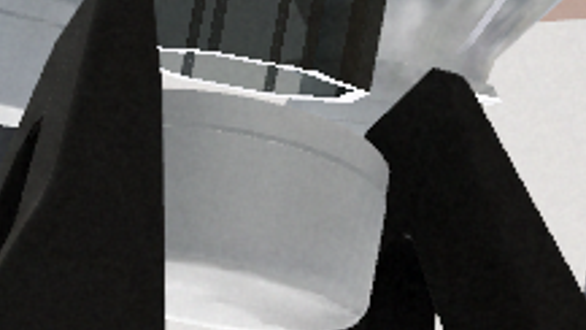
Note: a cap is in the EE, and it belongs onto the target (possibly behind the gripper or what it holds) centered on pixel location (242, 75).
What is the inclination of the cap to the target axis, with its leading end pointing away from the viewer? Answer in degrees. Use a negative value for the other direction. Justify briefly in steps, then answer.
If it were straight, the cap would be seen about 85° from end-on
It's seen about 72° from end-on
Its back end leans 85 - 72 = 13° toward the viewer, so its leading end points away from the viewer
Final answer: 13

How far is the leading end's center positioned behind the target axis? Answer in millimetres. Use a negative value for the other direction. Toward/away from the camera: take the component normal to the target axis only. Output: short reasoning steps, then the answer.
Leading end at (230, 144), target at (242, 75)
Gap along the axis ≈ 6.6 mm
Pushed straight on, it lands at (243, 73)
Its miss has a component of 2.4 px toward the viewer
Scale that way ≈ 1.47 px/mm
Offset = 2.4 / 1.47 = 1.6 mm
Final answer: -1.6

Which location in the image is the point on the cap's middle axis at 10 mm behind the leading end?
(211, 250)

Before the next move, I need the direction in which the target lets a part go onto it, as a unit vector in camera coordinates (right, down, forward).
[0.19, -0.98, 0.05]

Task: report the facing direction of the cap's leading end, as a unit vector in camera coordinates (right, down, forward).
[0.20, -0.94, 0.26]

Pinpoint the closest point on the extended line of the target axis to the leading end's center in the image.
(229, 145)
